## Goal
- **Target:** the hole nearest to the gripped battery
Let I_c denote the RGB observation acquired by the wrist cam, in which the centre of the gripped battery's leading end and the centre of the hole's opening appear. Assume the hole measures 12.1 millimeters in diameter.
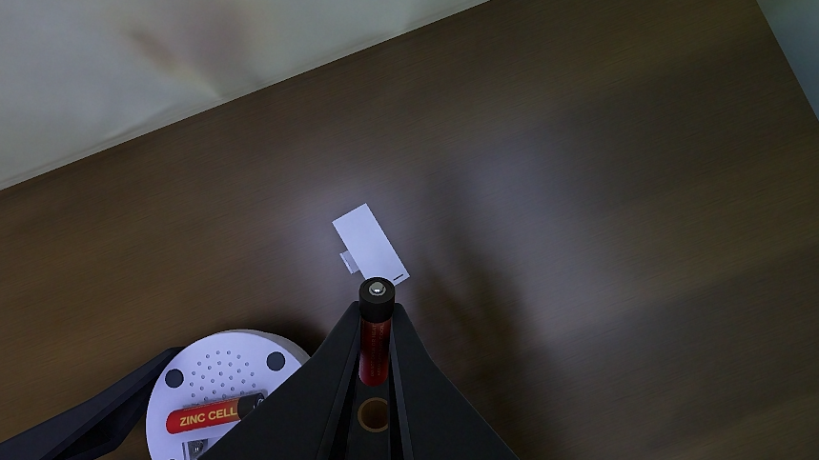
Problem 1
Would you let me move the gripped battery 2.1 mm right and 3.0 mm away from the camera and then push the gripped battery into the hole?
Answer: Not yet. Swing the gripped battery's back end 8° away from the camera, pivoting on its leading end. Then make that move, and slide it straight in.
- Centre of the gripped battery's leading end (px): [373, 373]
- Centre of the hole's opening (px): [375, 414]
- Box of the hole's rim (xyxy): [360, 400, 390, 428]
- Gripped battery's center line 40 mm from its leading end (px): [377, 296]
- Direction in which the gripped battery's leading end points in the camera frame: [-0.08, 0.79, 0.61]
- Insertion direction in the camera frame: [-0.09, 0.87, 0.49]
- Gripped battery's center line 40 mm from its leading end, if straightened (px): [379, 283]
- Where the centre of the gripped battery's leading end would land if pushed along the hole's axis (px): [370, 421]
